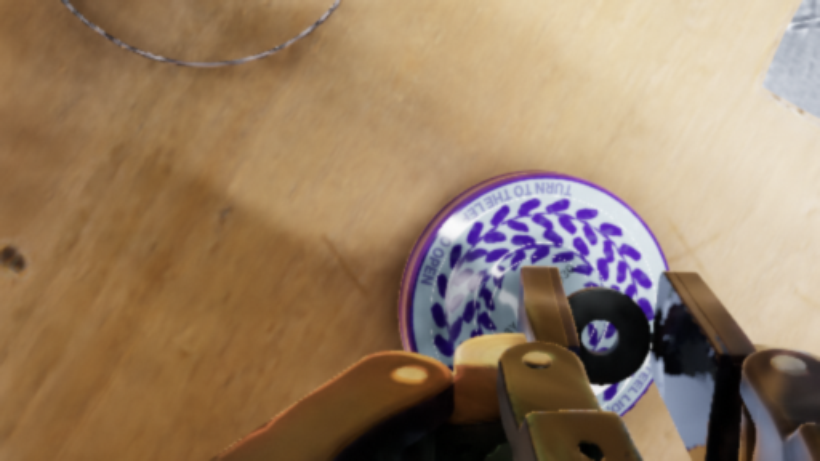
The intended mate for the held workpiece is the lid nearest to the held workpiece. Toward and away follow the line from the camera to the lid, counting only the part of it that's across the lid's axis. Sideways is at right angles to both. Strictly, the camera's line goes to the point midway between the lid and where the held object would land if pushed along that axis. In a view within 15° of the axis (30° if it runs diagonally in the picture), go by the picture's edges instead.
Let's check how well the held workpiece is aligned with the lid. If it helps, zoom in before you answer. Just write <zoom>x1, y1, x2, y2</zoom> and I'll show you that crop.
<zoom>340, 91, 710, 461</zoom>
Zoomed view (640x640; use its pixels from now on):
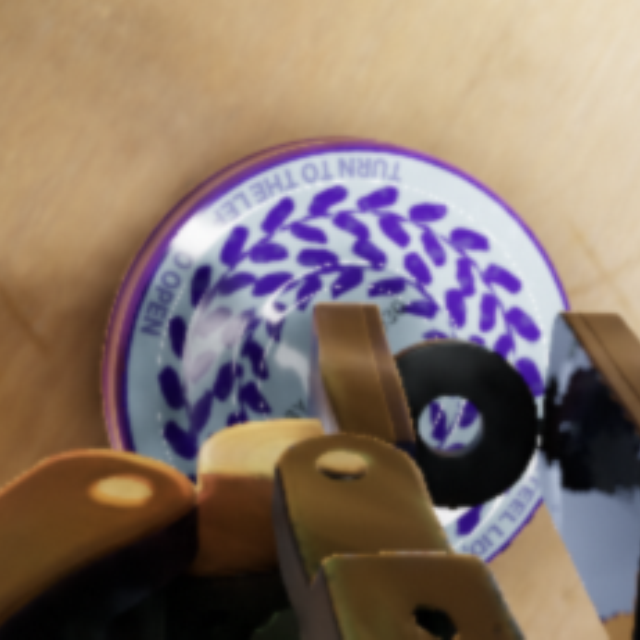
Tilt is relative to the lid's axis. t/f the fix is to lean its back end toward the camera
false
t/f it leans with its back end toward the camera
true
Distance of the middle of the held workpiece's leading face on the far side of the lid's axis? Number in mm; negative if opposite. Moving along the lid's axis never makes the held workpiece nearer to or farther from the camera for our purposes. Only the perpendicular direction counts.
1
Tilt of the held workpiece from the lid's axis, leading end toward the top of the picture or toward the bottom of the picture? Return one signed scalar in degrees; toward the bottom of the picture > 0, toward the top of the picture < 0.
-11
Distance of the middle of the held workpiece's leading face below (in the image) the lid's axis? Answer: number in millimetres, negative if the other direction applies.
-1
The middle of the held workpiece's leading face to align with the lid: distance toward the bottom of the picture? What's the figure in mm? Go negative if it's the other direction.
1
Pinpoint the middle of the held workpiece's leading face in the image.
[447, 420]
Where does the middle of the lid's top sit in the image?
[350, 379]
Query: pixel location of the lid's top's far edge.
[508, 456]
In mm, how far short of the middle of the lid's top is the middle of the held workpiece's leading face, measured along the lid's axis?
34 mm
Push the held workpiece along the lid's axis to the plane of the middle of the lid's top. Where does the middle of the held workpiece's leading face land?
[355, 376]
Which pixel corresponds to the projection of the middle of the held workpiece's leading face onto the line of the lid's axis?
[440, 424]
